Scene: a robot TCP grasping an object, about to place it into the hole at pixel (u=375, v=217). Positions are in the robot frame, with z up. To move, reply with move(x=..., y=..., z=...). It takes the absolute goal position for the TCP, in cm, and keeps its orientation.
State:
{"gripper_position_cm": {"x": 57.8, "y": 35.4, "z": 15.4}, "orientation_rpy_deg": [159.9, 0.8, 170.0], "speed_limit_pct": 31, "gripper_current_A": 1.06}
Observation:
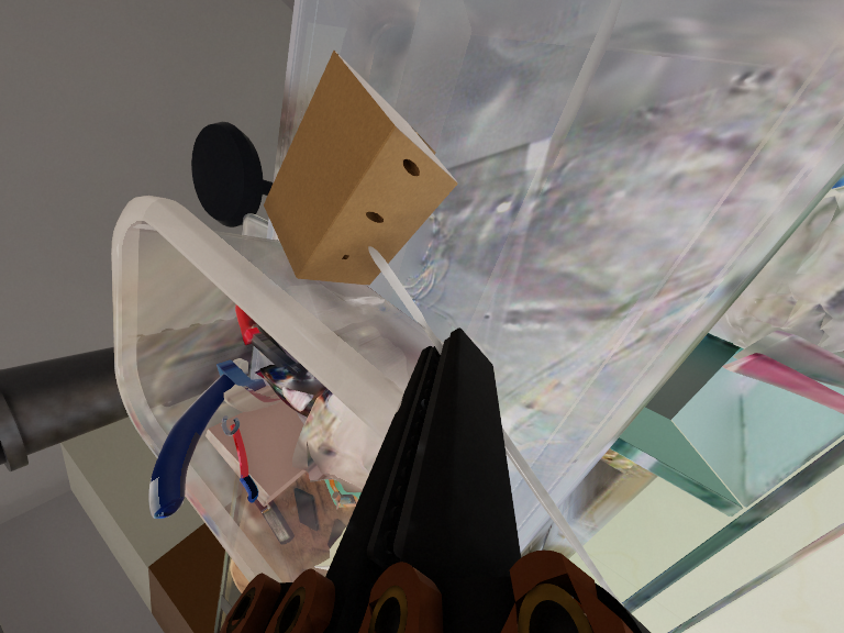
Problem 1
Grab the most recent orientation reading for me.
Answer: [159.9, 0.8, 170.0]
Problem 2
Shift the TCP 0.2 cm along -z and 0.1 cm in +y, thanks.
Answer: move(x=57.8, y=35.5, z=15.2)
